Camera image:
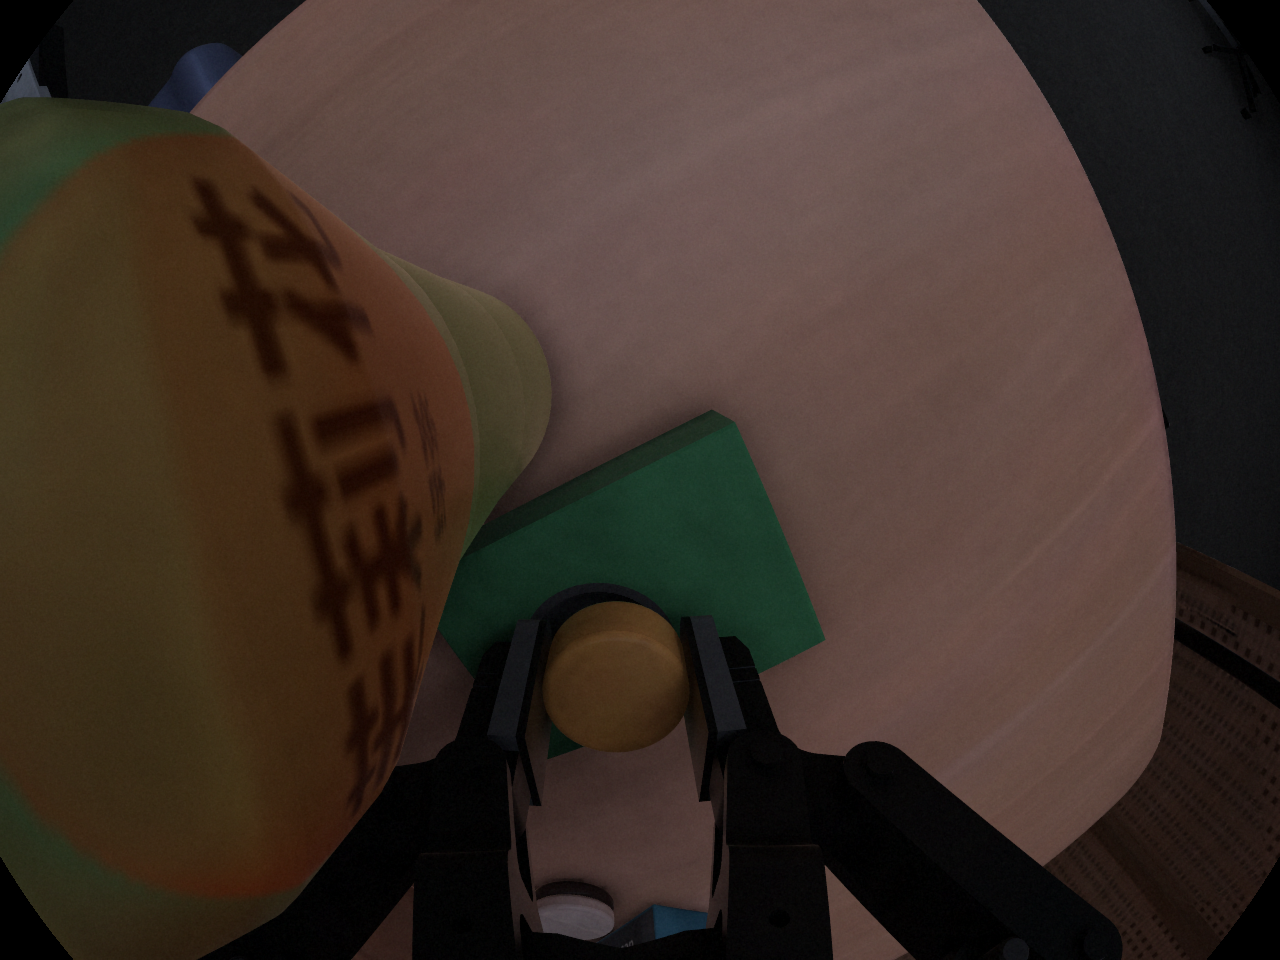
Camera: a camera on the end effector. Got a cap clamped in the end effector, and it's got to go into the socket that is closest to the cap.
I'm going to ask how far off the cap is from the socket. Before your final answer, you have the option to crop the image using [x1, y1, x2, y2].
[410, 460, 740, 790]
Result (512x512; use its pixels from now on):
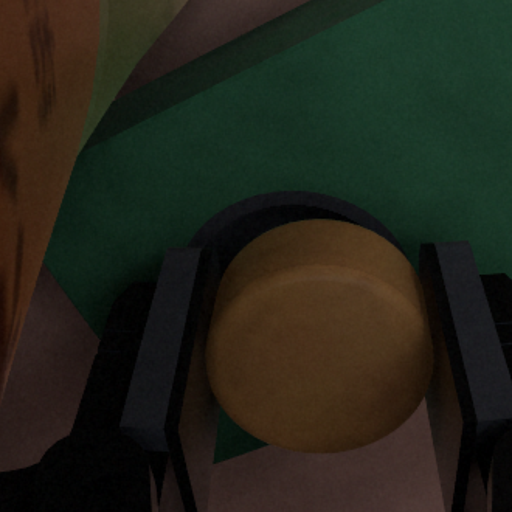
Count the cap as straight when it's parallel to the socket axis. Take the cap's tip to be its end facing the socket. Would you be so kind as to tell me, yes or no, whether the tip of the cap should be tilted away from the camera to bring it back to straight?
No
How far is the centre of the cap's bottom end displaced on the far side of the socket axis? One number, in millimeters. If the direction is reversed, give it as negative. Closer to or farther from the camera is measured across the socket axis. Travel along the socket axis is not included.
-8.2
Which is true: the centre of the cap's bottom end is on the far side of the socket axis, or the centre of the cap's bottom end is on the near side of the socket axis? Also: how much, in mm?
near side, 8.2 mm
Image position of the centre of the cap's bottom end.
(320, 310)
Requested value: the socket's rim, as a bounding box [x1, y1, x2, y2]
[191, 204, 399, 377]
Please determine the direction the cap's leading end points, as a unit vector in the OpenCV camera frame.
[-0.04, -0.16, 0.99]
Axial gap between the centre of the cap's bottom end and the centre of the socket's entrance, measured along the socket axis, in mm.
16.3 mm
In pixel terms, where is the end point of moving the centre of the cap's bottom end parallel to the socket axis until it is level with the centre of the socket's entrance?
(319, 256)
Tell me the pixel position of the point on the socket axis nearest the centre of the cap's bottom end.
(293, 353)
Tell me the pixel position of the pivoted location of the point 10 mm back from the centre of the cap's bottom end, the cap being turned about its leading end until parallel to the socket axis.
(321, 350)
